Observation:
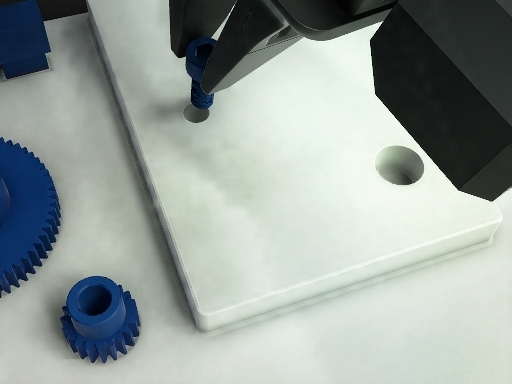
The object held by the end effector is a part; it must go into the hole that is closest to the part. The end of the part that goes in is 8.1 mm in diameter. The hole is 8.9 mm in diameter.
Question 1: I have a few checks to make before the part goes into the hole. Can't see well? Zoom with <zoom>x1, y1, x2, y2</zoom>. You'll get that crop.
<zoom>130, 0, 280, 150</zoom>
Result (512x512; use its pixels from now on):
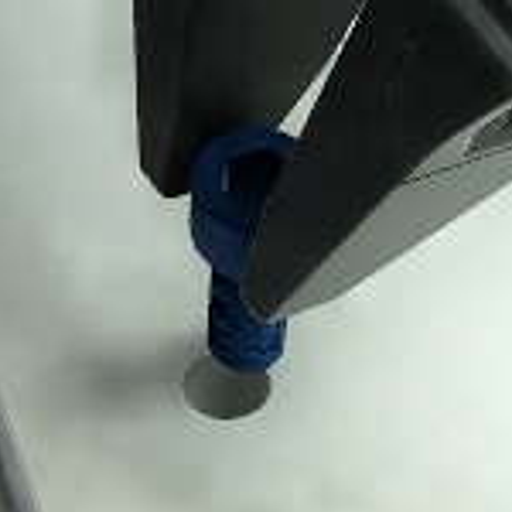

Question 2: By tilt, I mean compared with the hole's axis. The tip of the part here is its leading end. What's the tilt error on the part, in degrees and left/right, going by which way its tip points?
3° left

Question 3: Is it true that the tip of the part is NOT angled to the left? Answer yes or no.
no

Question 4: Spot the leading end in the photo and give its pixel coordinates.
[245, 342]

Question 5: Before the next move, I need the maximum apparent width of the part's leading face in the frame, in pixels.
78

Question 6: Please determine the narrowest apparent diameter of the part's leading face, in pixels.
66

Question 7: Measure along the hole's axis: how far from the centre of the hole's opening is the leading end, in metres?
0.0025 m

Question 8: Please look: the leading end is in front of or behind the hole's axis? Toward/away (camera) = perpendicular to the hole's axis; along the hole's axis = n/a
behind

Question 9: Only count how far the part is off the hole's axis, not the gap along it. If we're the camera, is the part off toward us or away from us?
away from us

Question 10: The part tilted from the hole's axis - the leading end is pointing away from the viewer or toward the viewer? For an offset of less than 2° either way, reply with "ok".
away

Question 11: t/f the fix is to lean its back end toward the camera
false

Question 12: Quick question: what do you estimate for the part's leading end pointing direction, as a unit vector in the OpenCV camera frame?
[-0.11, 0.42, 0.90]

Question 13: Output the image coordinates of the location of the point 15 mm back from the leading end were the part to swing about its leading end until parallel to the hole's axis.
[243, 240]

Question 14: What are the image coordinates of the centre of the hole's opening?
[226, 384]

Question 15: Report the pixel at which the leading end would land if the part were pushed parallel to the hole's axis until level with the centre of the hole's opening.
[246, 357]
